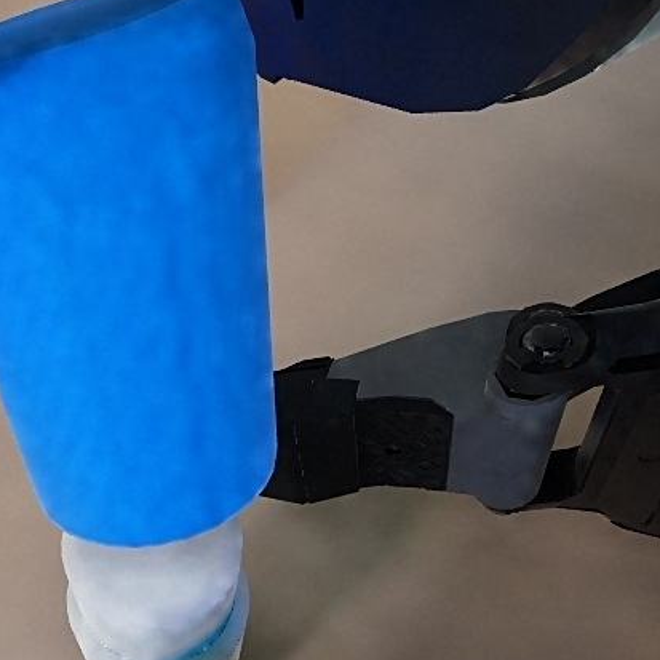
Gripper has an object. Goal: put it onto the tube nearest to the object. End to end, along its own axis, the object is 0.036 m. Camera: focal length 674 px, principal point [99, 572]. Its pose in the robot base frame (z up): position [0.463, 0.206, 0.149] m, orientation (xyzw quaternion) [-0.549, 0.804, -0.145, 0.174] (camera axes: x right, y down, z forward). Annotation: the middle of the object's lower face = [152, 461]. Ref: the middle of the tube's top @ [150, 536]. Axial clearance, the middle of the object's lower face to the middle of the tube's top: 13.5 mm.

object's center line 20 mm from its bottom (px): [111, 268]
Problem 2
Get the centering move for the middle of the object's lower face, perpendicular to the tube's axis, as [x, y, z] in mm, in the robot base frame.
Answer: [-1.0, 1.4, 0.0]
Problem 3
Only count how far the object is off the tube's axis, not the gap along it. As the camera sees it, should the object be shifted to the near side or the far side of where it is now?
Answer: the near side
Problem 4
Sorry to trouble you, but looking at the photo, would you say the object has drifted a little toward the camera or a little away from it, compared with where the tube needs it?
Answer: away
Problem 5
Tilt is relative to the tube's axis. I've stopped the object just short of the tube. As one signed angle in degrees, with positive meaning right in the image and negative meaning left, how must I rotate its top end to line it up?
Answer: 5.3°
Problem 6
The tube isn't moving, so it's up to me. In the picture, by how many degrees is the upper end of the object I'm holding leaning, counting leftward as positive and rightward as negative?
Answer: 5.3°
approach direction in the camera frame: [0.12, 0.42, 0.90]
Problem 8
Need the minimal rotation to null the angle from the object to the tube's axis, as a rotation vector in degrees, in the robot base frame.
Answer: [0, -19, 0]
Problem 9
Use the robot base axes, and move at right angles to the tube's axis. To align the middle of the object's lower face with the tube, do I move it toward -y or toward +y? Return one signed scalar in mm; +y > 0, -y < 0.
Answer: 1
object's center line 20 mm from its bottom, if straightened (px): [139, 310]
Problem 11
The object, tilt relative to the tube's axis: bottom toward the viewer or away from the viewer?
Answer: toward
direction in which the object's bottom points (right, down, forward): [0.22, 0.67, 0.71]
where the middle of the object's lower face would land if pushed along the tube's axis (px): [158, 526]
